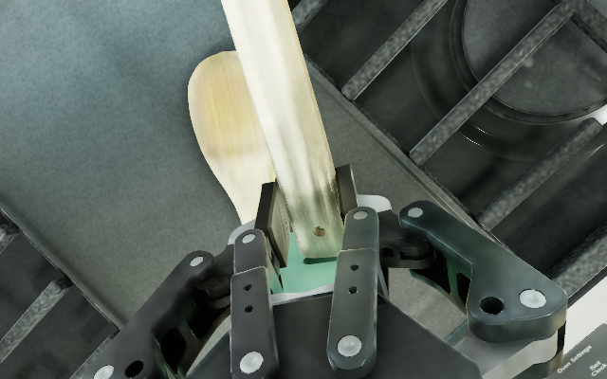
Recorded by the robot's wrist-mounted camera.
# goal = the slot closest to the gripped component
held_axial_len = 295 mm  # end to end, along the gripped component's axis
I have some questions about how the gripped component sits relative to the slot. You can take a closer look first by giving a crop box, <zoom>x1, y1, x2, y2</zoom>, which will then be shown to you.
<zoom>200, 130, 410, 340</zoom>
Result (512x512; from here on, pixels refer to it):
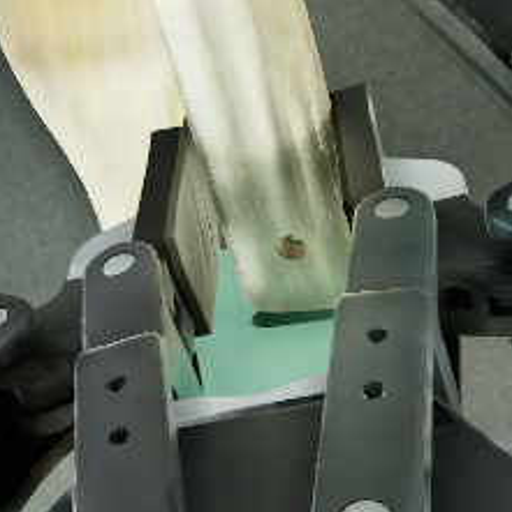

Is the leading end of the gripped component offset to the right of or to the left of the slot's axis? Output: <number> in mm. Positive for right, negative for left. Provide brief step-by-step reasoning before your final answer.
Leading end at (310,300), slot at (314,311)
Gap along the axis ≈ 1.8 mm
Pushed straight in, it lands at (312,307)
Its miss has a component of 0.8 px left
Scale that way ≈ 4.82 px/mm
Offset = 0.8 / 4.82 = 0.2 mm
Answer: -0.2

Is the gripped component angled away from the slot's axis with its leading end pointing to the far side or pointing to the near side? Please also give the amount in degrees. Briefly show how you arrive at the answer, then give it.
If it were straight, the gripped component would be seen about 57° from end-on
It's seen about 43° from end-on
Its tail end leans 57 - 43 = 14° to the near side, so its leading end points to the far side
Answer: far side, 14°

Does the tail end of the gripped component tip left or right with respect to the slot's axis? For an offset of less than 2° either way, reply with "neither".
neither

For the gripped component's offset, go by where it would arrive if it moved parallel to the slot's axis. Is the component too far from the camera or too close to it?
Too far from the camera, by 1.5 mm.

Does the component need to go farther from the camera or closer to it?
Closer to the camera, by 1.5 mm.
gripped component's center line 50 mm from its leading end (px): (252,115)
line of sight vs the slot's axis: 57°
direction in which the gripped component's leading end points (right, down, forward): [0.24, 0.76, 0.61]
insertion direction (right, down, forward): [0.29, 0.87, 0.40]
